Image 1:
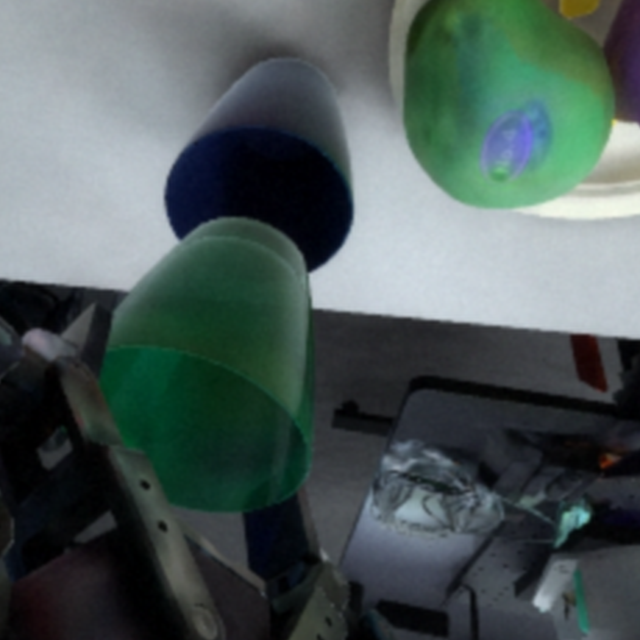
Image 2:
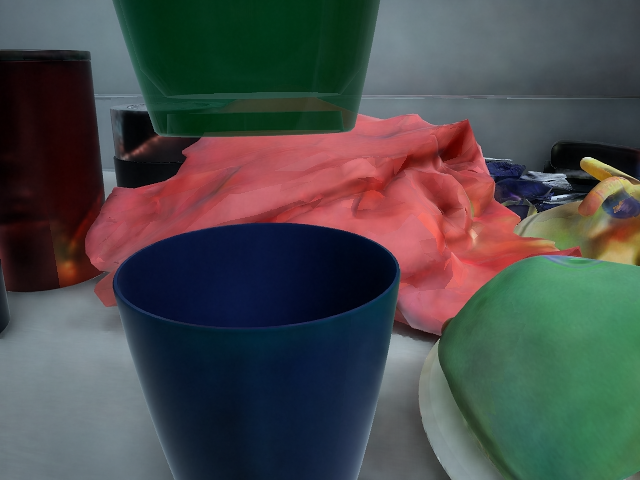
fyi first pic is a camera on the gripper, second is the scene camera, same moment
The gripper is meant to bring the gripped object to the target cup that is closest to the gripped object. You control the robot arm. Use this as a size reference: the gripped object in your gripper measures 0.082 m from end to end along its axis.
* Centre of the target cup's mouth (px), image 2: (261, 265)
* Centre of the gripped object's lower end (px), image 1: (241, 273)
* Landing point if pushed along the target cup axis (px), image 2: (263, 265)
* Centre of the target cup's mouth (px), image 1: (256, 212)

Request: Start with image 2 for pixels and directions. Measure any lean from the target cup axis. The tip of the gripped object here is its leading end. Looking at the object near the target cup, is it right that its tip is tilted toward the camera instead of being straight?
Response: Yes
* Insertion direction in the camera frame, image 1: [0.23, -0.79, 0.57]

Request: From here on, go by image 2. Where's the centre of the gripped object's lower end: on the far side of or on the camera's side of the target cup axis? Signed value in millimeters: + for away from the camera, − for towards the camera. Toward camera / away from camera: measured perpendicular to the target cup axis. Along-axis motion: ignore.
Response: -0.4
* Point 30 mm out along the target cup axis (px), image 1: (243, 261)
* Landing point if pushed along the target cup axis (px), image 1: (258, 212)
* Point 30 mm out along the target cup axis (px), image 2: (255, 159)
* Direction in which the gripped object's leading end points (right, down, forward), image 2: [0.02, 0.97, 0.23]

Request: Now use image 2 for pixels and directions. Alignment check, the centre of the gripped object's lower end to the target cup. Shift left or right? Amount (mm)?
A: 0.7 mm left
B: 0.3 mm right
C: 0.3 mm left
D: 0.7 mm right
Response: A
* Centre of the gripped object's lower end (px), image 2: (257, 133)
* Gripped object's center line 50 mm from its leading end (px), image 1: (209, 367)
